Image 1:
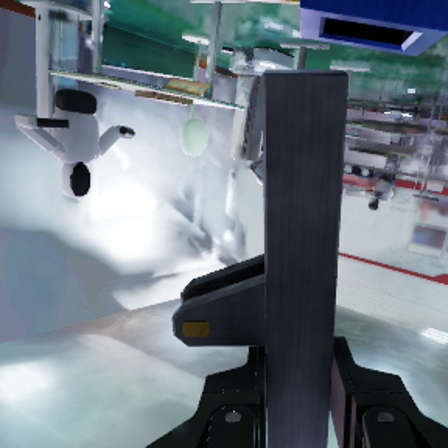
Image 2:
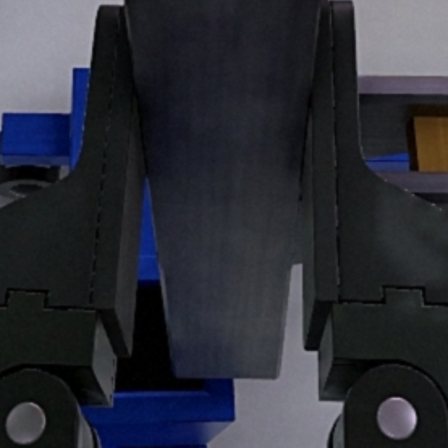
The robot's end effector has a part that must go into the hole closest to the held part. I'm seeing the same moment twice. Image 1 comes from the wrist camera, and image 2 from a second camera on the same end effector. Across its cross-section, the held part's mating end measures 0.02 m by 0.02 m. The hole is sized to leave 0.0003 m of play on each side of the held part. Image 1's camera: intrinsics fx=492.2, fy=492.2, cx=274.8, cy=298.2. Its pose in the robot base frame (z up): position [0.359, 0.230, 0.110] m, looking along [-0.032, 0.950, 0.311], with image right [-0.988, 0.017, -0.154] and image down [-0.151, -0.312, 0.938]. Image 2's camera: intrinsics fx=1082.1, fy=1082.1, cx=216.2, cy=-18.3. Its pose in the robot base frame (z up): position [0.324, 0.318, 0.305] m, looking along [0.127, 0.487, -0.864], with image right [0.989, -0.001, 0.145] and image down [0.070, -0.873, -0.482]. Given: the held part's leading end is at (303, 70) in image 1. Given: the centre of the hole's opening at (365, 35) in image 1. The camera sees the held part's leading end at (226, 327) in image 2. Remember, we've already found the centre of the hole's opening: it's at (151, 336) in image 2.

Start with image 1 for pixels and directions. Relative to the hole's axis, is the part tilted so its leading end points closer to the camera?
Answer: yes
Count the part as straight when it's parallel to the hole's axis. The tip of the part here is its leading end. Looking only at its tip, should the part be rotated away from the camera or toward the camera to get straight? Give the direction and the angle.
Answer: Away from the camera, 10°
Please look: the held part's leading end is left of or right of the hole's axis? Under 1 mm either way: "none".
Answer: left
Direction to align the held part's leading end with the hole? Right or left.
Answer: right
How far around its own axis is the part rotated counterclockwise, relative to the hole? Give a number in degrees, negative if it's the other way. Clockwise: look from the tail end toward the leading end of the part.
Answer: -4
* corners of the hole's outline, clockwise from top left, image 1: (323, 17), (419, 33), (401, 50), (320, 36)
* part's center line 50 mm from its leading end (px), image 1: (299, 259)
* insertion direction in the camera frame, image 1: [0.15, -0.94, -0.31]
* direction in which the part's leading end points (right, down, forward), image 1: [0.00, -0.89, -0.46]
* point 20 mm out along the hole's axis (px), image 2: (162, 314)
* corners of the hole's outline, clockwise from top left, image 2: (98, 282), (203, 281), (207, 392), (97, 394)
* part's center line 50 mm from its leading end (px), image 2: (226, 209)
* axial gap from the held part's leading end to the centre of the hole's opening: 9.9 mm
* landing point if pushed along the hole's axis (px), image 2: (219, 337)
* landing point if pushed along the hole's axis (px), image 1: (310, 25)
